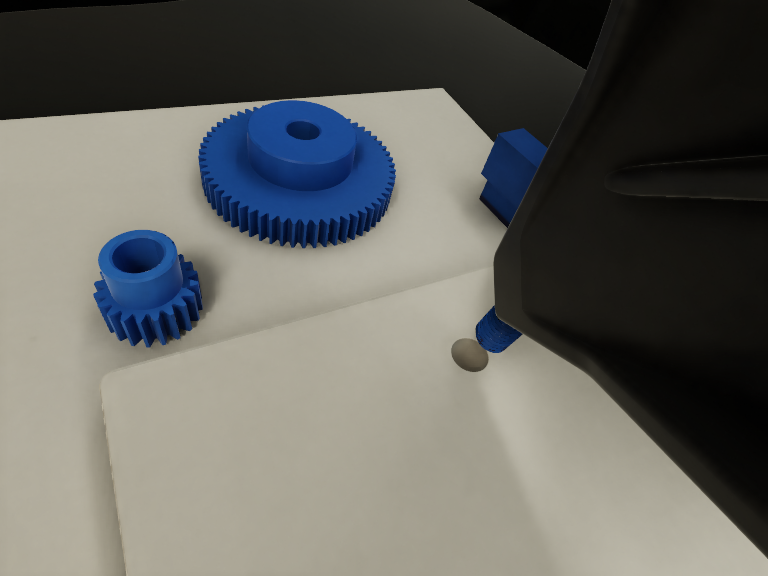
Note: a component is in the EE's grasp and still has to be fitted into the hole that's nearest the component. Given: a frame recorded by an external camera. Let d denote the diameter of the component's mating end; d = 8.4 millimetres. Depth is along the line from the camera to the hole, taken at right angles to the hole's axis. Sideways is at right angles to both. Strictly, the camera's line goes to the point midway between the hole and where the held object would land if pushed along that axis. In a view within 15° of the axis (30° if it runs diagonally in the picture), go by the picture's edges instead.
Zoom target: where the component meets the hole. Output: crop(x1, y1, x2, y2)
crop(440, 300, 540, 400)
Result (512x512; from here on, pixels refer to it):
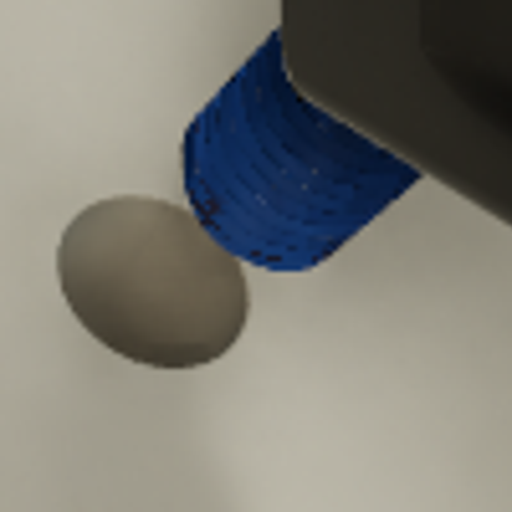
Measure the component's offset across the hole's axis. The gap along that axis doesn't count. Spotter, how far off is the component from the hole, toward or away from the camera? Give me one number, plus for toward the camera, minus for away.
-1 mm
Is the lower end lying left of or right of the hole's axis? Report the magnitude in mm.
Right, 2 mm
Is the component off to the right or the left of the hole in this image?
The right
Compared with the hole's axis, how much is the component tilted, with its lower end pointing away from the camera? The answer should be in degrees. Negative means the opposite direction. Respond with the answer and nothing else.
7
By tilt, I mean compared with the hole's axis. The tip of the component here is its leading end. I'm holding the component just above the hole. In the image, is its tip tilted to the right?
No
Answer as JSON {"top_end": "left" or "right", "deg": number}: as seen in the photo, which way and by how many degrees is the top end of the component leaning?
{"top_end": "right", "deg": 6}
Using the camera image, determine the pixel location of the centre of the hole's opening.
(154, 278)
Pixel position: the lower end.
(264, 182)
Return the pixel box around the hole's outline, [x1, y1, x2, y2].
[59, 195, 246, 365]
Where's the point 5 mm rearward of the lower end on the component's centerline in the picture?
(313, 135)
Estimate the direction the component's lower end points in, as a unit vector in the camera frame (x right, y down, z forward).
[-0.21, 0.48, 0.85]
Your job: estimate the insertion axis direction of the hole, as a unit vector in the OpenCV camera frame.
[-0.19, 0.62, 0.76]
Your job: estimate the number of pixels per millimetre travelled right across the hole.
22.2
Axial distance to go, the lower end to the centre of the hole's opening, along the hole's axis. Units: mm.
8 mm
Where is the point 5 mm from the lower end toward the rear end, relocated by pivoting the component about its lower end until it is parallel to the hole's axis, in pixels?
(308, 118)
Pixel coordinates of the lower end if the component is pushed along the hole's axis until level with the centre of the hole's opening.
(198, 282)
